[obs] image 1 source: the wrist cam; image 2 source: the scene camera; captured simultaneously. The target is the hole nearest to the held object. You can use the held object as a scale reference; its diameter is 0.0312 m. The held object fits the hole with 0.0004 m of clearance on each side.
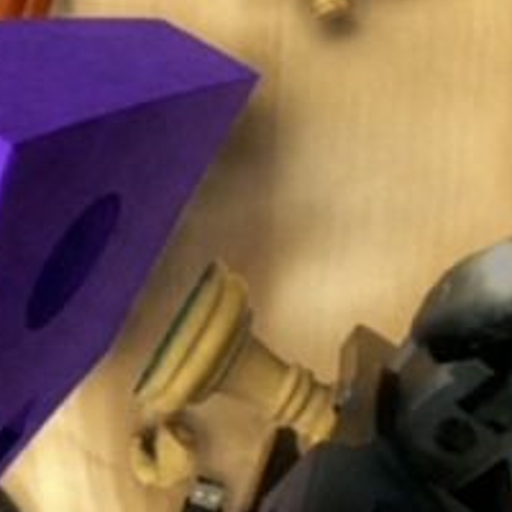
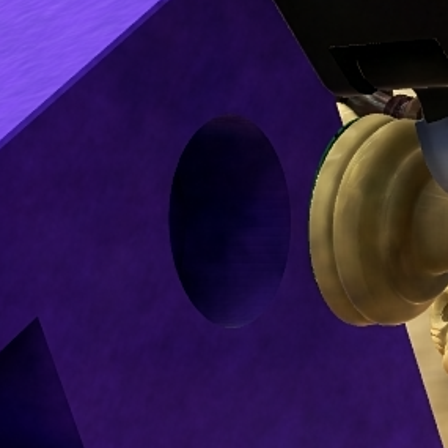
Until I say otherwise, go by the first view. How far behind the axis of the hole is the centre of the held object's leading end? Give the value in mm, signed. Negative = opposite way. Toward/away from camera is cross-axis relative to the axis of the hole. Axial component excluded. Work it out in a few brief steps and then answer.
The first view: leading end at (172, 326), hole at (74, 262)
The second view: leading end at (361, 219), hole at (231, 220)
Let g be the gap along the axis, d the offset away from the first view's camera, and s the offset downward in the first view
s ≈ 0.0 mm
In the first view it looks 22.4 mm out along the axis: 0.96 g + 0.26 d = 22.4
In the second view it looks 0.2 mm across the axis (down is positive): 0.99 d - 0.14 s = 0.2
Solving: g = 23.3 mm, d = 0.2 mm
Answer: +0.2
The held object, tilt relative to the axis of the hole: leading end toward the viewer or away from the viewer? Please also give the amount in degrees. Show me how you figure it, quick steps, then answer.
If it were straight, the held object would be seen about 86° from end-on
It's seen about 91° from end-on
Its back end leans 91 - 86 = 5° away from the viewer, so its leading end points toward the viewer
Answer: Toward, 5 degrees
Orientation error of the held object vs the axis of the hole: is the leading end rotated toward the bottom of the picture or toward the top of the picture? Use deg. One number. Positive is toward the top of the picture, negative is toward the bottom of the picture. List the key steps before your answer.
Leading end at (172, 326)
30 mm back along its center line: (302, 403)
If it were straight, that would be at (300, 411)
The difference has a component of 6.9 px toward the top of the picture
At about 5.04 px/mm, that's 6.9 / 5.04 = 1.4 mm
Its back end leans asin(1.4 / 30) = 3° that way, so its leading end points toward the bottom of the picture
Answer: -3
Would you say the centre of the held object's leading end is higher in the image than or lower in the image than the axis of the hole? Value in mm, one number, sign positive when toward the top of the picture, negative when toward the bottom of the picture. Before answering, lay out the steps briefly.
Leading end at (172, 326), hole at (74, 262)
Gap along the axis ≈ 23.2 mm
Pushed straight in, it lands at (74, 262)
Its miss has a component of 0.2 px toward the top of the picture
Scale that way ≈ 5.12 px/mm
Offset = 0.2 / 5.12 = 0.0 mm
Answer: 0.0
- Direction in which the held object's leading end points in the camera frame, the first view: [-0.85, -0.50, -0.17]
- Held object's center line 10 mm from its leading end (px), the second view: (419, 223)
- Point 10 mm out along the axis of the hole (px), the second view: (286, 219)
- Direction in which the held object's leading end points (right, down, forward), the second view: [-0.85, -0.08, 0.53]
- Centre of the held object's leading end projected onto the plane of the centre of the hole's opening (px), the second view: (231, 222)
